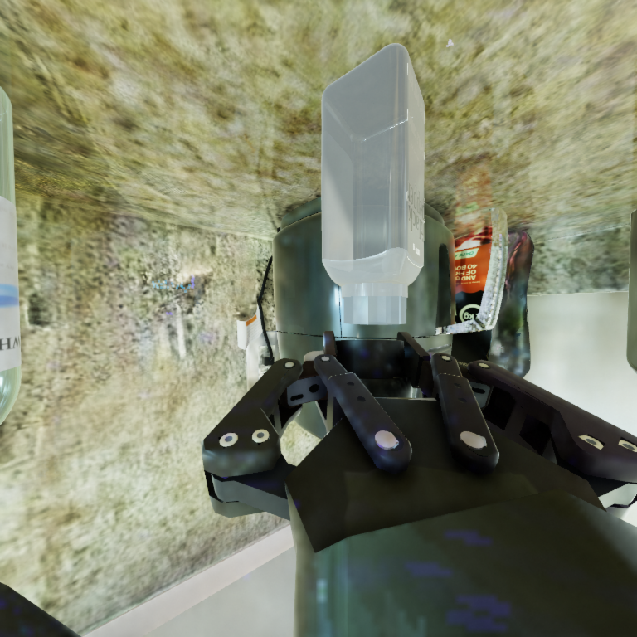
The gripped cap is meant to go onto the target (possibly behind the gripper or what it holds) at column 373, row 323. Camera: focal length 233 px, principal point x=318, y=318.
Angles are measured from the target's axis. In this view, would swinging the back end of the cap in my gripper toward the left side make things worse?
No
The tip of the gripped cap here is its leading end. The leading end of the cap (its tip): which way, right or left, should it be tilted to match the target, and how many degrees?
Right, 2°
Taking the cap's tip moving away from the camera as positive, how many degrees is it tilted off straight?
10°
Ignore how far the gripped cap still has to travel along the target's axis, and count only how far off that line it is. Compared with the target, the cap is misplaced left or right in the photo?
Left
